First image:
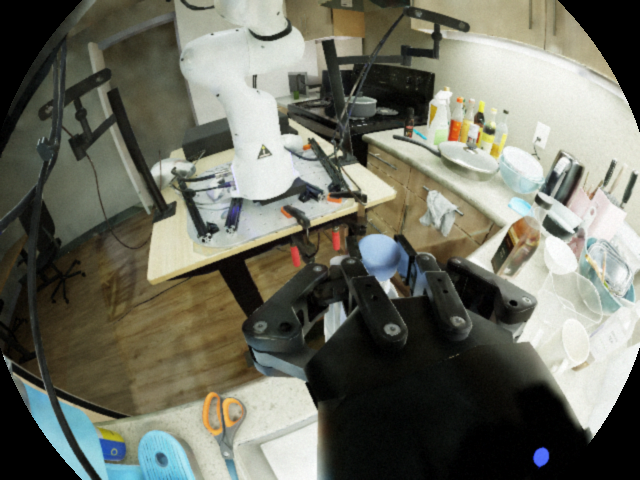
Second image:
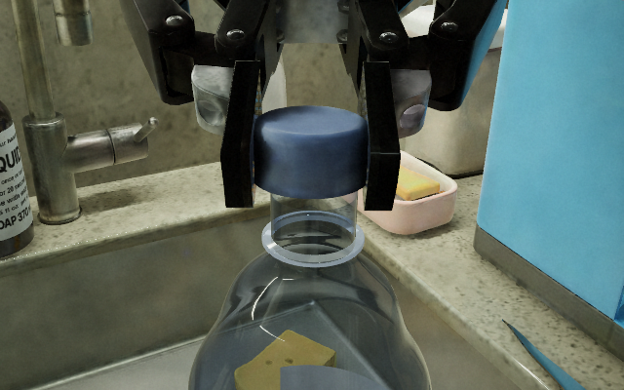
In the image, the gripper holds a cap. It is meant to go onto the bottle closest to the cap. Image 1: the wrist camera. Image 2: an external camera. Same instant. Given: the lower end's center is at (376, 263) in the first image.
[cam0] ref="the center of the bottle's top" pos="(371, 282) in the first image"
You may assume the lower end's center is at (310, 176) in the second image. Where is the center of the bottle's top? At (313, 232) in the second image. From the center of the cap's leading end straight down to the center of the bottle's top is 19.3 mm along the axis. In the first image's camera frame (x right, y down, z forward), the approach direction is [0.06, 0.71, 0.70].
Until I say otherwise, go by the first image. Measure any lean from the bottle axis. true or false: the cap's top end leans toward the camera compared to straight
true

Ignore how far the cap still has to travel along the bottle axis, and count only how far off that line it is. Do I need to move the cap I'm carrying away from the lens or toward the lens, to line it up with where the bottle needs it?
I need to move it toward the lens.
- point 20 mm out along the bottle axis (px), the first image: (375, 266)
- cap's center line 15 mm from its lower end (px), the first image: (378, 250)
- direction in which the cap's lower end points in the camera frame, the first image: [0.06, 0.66, 0.75]
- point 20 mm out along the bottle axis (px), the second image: (314, 169)
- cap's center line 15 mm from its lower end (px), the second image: (311, 122)
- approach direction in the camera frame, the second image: [-0.02, 0.89, 0.45]
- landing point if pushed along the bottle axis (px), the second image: (309, 237)
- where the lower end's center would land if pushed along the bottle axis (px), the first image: (372, 278)

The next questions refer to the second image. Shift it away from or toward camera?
Away

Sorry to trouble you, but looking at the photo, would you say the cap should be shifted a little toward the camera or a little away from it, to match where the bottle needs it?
away
